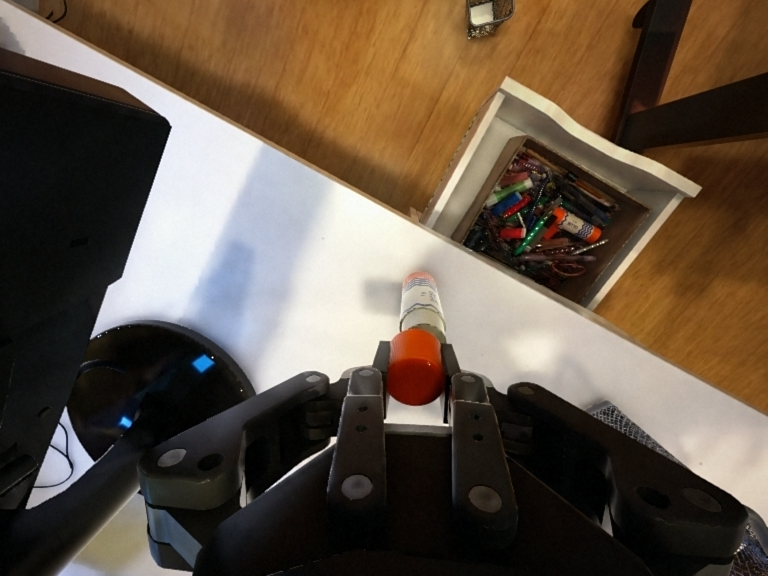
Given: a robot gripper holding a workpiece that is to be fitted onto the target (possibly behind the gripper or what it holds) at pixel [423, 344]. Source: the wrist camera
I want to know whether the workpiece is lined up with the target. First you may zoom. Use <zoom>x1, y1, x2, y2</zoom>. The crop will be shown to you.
<zoom>360, 290, 460, 390</zoom>
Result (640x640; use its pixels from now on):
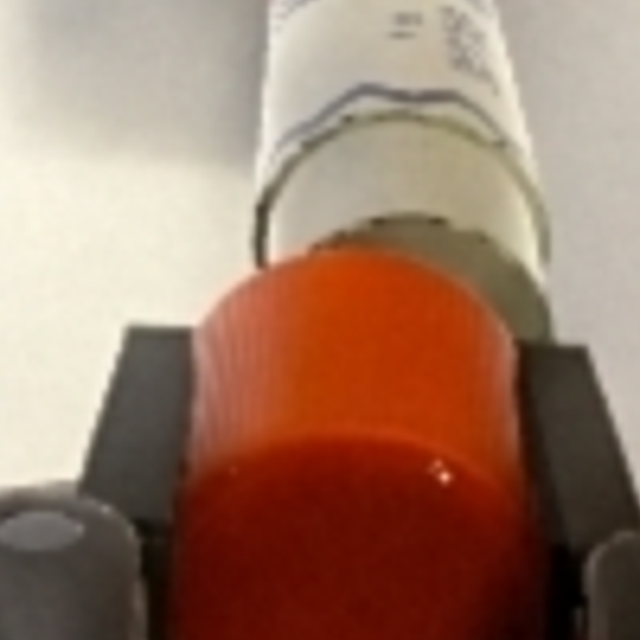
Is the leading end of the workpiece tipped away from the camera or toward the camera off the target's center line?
toward
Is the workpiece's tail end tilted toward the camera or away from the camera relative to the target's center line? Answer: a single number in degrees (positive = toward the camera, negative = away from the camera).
-5
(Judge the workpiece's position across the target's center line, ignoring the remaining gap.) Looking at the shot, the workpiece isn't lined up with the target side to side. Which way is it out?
Left
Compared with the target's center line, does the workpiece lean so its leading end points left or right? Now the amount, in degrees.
right, 1 degree
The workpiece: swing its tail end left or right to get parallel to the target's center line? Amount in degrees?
right, 1 degree
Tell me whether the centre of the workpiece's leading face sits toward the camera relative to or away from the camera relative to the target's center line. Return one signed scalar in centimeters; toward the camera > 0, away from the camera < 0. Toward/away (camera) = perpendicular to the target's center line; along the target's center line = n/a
-0.17
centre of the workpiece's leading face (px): [350, 395]
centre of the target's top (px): [407, 346]
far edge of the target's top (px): [413, 475]
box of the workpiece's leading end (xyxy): [181, 246, 524, 535]
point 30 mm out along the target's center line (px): [424, 559]
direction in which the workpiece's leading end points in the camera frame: [0.10, -0.39, 0.92]
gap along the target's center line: 0.47 cm
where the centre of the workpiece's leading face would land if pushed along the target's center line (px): [350, 367]
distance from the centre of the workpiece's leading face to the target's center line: 0.50 cm
